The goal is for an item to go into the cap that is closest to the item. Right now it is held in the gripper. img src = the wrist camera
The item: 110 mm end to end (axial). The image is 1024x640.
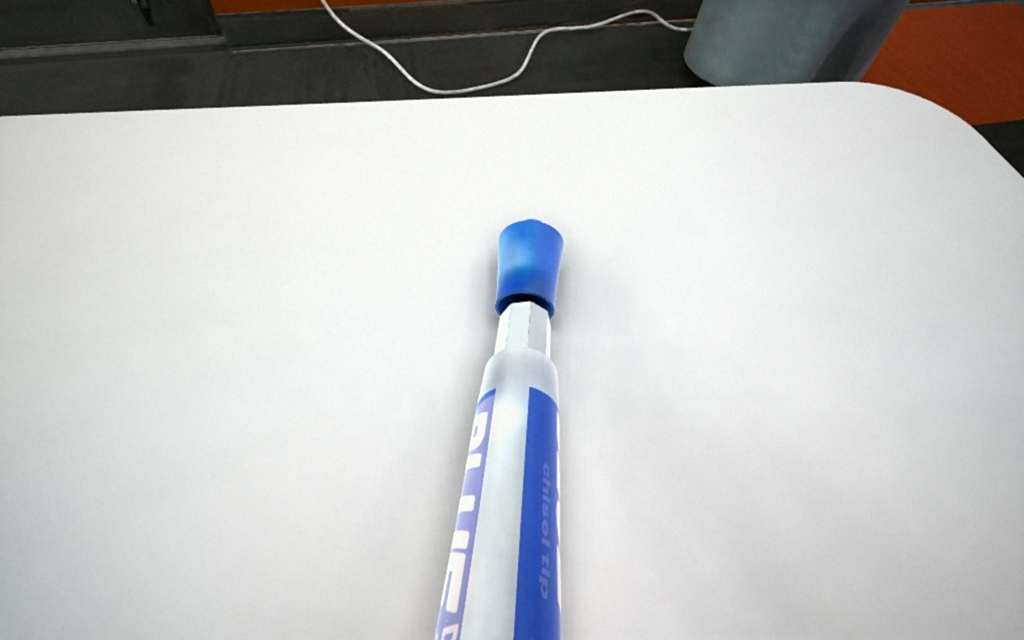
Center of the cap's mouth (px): (524, 309)
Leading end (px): (525, 321)
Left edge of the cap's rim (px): (497, 306)
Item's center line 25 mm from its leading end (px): (519, 393)
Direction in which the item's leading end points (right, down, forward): [0.08, -0.61, 0.79]
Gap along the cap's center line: 5.7 mm
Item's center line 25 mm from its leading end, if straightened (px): (516, 414)
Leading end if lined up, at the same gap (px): (522, 327)
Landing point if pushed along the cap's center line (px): (527, 303)

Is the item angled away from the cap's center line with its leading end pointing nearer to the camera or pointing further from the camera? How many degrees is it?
19 degrees further

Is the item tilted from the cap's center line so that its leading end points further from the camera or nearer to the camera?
Further

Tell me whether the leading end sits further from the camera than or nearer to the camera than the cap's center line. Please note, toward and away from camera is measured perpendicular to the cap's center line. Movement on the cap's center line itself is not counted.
Nearer

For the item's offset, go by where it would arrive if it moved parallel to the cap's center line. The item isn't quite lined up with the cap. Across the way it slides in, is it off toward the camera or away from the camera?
toward
